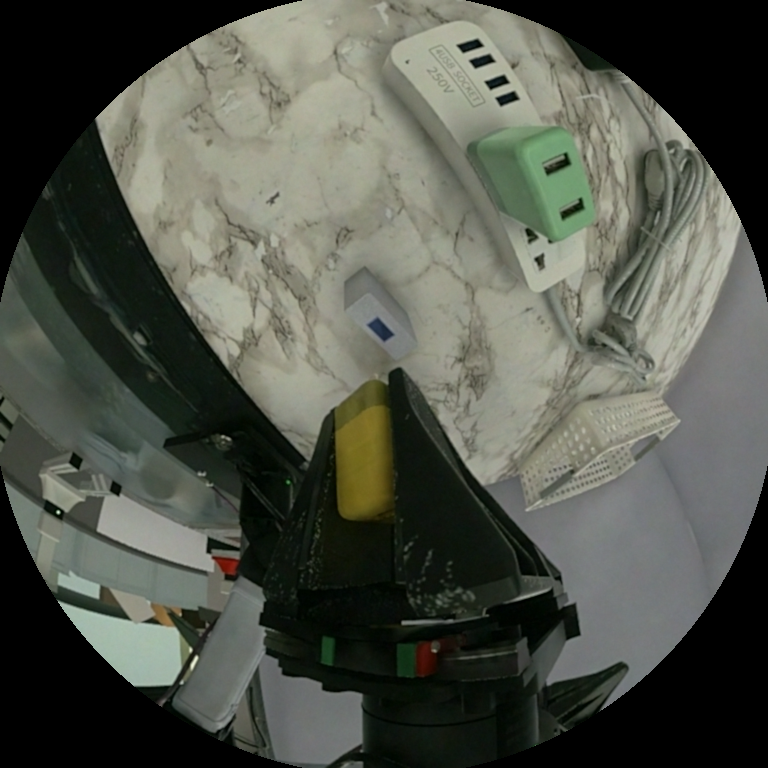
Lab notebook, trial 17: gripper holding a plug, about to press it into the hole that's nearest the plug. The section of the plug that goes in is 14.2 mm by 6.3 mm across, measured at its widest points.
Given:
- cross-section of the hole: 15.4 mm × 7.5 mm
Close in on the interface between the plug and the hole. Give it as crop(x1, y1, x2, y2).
crop(300, 260, 450, 410)
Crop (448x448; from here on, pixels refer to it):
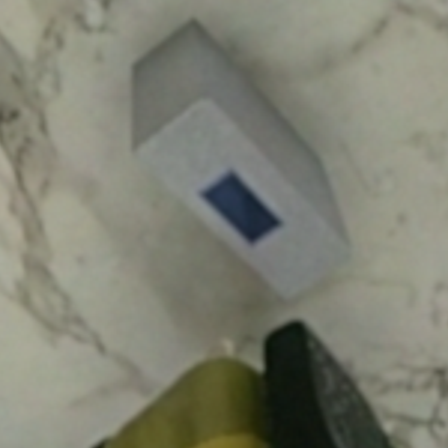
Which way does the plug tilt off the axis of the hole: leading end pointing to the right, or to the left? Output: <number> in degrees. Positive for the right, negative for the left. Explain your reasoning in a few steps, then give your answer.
Leading end at [248, 362]
10 mm back along its center line: [256, 412]
If it were straight, that would be at [256, 411]
The difference has a component of 0.0 px to the left
At about 6.83 px/mm, that's 0.0 / 6.83 = 0.0 mm
Its back end leans asin(0.0 / 10) = 0° that way
Final answer: 0
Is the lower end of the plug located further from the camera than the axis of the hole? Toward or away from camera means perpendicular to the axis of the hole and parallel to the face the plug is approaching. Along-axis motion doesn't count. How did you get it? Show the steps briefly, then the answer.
Leading end at [248, 362], hole at [242, 209]
Gap along the axis ≈ 35.6 mm
Pushed straight in, it lands at [226, 225]
Its miss has a component of 13.6 px further from the camera
Scale that way ≈ 4.32 px/mm
Offset = 13.6 / 4.32 = 3.1 mm
Final answer: yes
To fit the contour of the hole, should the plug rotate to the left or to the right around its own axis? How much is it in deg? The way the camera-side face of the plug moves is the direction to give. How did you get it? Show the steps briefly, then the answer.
Across its leading end, its midline runs from [237, 372] to [260, 353]
Matched to the hole, that would run from [235, 370] to [262, 354]
So it's rolled about 10° to the left
Final answer: right, 10°
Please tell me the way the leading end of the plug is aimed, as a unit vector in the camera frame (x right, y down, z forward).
[-0.12, -0.74, 0.66]
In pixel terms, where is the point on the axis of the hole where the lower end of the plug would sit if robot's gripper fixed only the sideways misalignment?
[268, 344]
